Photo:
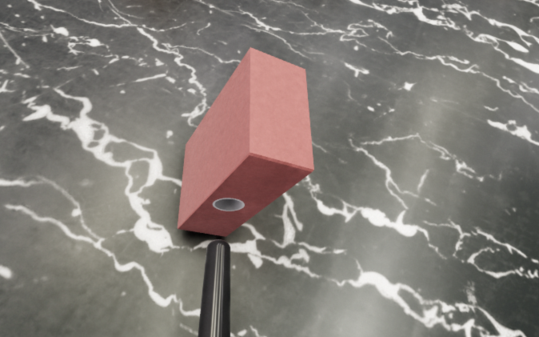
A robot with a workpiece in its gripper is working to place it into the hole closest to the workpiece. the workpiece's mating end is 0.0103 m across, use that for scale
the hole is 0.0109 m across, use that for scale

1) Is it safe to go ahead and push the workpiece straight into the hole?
Not yet. Swing the workpiece's rear end 7 deg to the far side, pivoting on its leading end. Move the workpiece 3 mm right and 2 mm to the near side. Then slide it straight in.
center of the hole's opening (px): [228, 204]
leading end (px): [219, 240]
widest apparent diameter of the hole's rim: 28 px
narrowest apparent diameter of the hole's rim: 11 px
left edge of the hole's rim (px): [214, 204]
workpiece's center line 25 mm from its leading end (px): [215, 307]
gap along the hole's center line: 14 mm
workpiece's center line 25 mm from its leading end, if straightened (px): [215, 309]
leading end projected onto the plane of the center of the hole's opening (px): [220, 206]
